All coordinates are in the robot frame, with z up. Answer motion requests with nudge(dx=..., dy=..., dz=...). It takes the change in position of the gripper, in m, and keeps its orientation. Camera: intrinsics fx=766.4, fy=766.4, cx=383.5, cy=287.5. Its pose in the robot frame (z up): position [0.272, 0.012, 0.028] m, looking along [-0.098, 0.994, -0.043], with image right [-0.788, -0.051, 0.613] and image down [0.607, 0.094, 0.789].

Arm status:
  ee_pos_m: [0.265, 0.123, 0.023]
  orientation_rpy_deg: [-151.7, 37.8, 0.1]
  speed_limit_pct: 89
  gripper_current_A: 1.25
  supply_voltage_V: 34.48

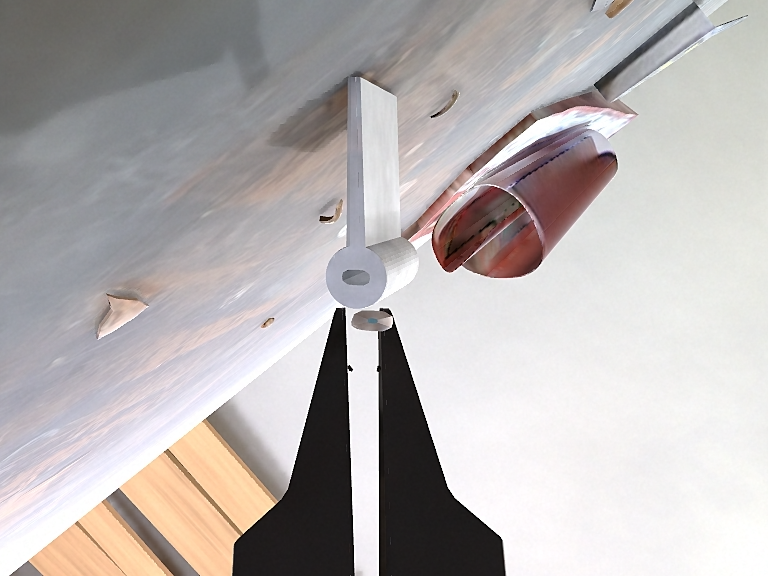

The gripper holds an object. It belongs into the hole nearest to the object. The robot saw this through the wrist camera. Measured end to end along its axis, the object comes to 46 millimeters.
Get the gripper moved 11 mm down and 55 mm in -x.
nudge(dx=-0.055, dy=0.000, dz=-0.011)
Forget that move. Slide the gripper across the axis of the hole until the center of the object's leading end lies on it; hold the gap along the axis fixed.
nudge(dx=0.003, dy=0.001, dz=-0.009)
